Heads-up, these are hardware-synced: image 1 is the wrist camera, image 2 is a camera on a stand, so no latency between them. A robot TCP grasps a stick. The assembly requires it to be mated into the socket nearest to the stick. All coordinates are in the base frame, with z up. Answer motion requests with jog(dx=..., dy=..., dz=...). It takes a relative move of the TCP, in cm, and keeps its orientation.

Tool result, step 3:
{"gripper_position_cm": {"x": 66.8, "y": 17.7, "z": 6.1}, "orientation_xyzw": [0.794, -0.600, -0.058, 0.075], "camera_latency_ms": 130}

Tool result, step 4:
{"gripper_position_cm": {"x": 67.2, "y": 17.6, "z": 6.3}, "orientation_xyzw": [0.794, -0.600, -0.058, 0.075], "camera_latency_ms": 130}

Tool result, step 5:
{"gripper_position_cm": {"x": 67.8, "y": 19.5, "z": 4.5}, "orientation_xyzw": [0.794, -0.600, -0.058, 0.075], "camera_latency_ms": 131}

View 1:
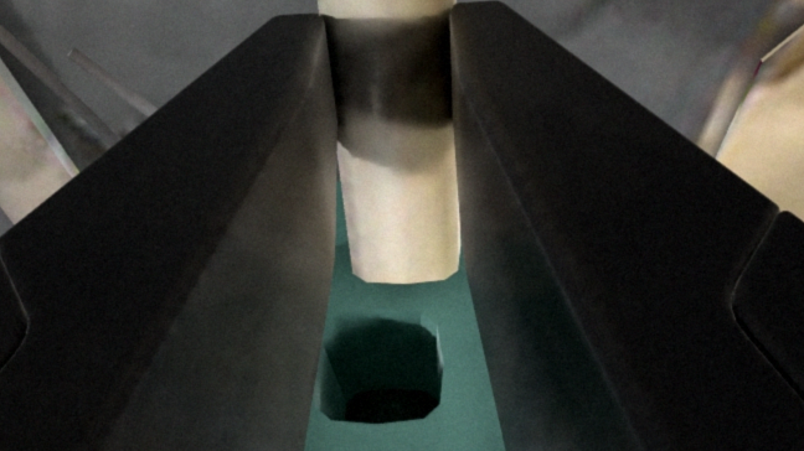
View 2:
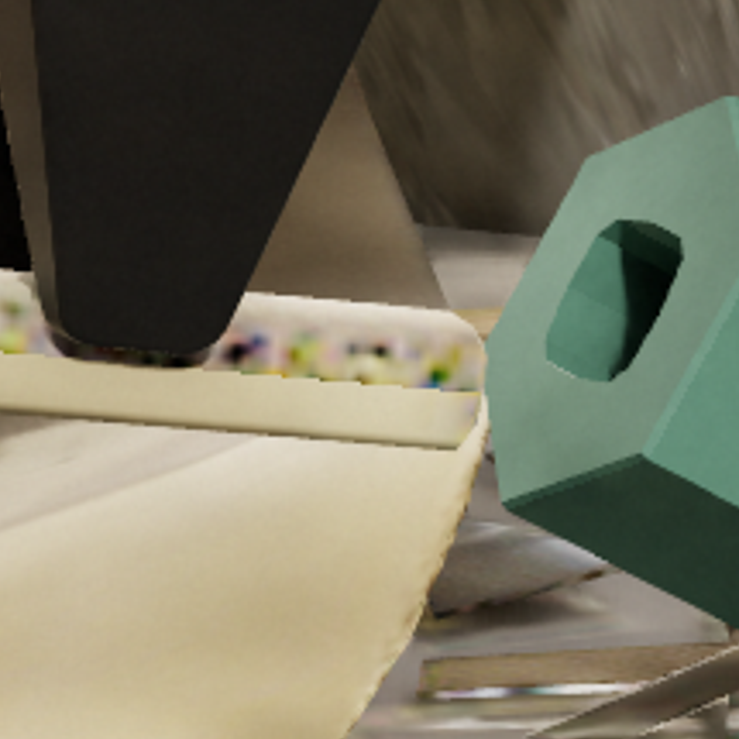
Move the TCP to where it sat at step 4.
jog(dx=-0.6, dy=-1.9, dz=1.8)
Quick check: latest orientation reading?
[0.794, -0.600, -0.058, 0.075]
